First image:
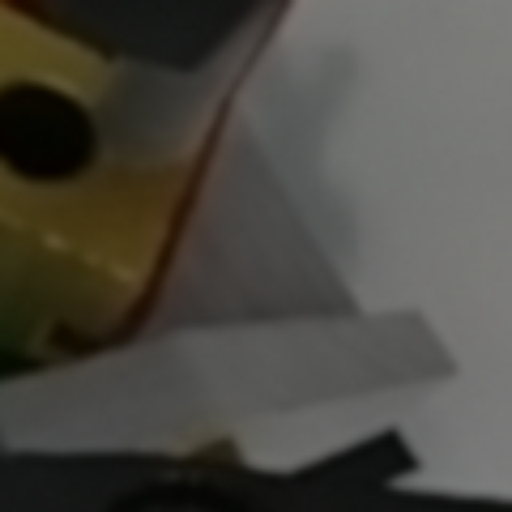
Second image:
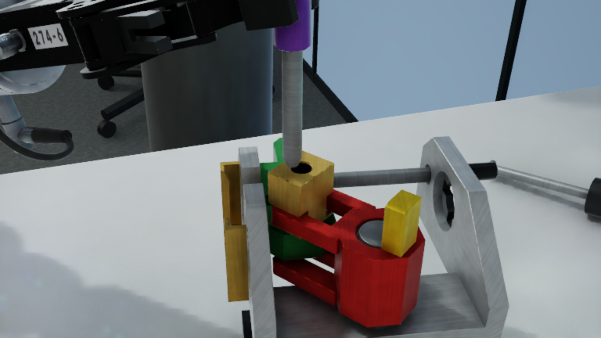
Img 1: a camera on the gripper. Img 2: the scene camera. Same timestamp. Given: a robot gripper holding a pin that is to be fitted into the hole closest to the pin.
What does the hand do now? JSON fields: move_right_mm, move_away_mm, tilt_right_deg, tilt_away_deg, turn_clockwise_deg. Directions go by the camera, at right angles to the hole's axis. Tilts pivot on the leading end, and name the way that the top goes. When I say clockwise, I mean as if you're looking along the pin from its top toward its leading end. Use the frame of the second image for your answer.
{"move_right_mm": 3.9, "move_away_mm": 5.6, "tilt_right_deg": 1, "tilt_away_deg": -1, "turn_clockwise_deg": 0}
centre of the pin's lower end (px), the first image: [136, 139]
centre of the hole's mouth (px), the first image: [41, 129]
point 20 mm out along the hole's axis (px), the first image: [95, 9]
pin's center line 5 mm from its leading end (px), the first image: [150, 112]
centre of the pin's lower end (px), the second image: [292, 164]
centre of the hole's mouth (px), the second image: [301, 167]
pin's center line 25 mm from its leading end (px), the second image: [292, 110]
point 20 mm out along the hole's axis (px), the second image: [302, 126]
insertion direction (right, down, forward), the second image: [-0.02, 0.85, 0.53]
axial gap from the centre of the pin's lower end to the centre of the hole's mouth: 4.8 mm
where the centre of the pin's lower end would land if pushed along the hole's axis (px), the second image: [292, 174]
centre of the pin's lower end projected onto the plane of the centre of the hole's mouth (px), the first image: [122, 163]
